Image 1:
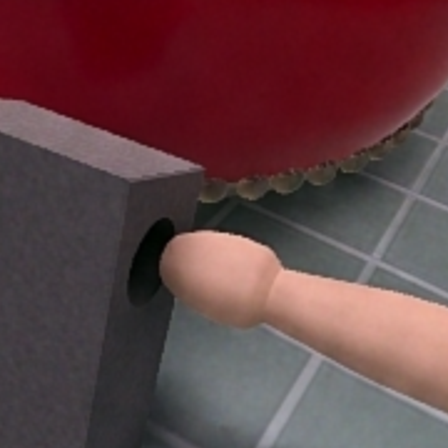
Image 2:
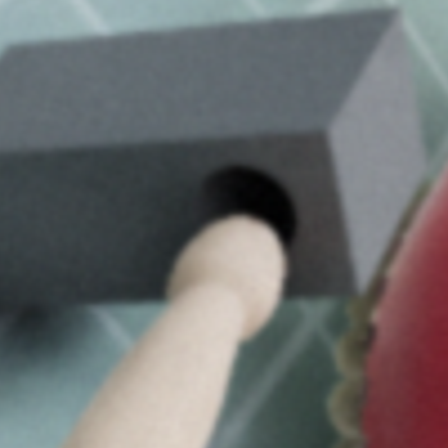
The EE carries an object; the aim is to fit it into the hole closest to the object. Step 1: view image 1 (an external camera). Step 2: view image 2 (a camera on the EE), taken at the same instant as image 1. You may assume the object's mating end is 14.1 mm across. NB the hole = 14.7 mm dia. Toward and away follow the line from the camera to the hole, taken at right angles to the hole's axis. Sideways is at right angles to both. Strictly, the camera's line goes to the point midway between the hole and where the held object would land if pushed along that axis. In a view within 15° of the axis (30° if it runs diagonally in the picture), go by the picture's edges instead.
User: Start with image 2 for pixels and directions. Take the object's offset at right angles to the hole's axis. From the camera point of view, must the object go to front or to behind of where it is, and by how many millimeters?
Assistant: To front, 2.3 mm
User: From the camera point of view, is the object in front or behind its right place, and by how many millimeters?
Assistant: Behind, 2.3 mm
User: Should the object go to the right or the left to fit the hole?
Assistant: It should go to the left.
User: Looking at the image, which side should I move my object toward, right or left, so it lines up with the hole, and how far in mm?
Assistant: Left, 2.4 mm
